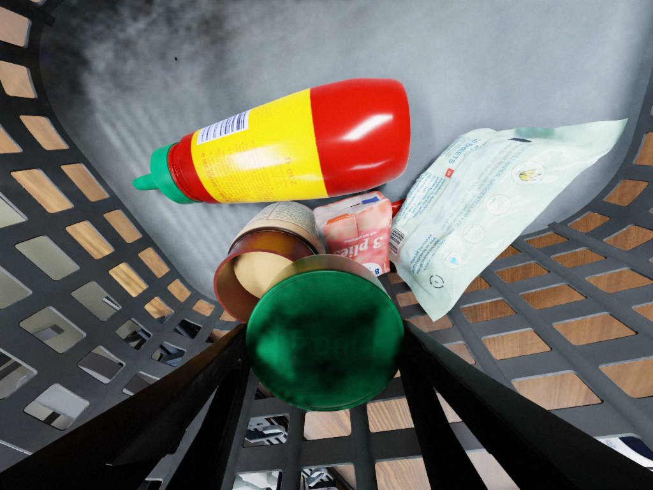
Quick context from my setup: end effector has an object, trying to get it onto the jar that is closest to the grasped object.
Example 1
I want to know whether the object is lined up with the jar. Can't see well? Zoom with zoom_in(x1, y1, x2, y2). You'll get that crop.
zoom_in(170, 160, 500, 490)
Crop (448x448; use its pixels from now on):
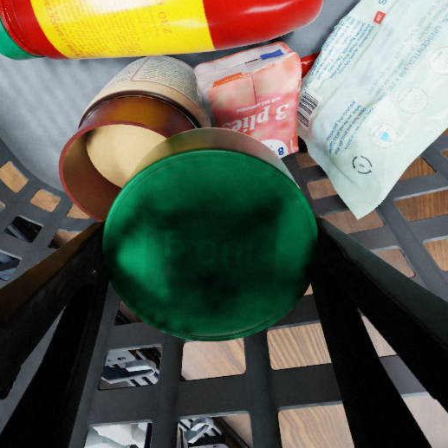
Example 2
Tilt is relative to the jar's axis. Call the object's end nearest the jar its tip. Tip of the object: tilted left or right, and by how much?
Right by 2.5°
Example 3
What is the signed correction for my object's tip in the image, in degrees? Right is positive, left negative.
-2.5°
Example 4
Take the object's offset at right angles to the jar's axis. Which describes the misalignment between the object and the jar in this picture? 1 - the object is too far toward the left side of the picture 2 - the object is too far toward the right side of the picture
2
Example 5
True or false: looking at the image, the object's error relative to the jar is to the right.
True
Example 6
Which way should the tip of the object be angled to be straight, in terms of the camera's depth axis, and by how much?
Toward the camera, 15.9°
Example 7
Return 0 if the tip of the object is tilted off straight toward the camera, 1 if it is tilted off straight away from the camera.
1
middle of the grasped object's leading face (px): (211, 211)
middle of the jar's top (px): (129, 181)
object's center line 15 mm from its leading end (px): (211, 235)
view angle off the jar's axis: 43.7 deg
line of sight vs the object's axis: 30.3 deg
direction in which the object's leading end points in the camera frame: [0.00, -0.20, 0.98]
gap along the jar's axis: 11.7 mm
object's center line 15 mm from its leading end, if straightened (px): (210, 245)
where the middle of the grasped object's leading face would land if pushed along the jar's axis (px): (211, 190)
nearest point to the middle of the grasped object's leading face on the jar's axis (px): (121, 202)
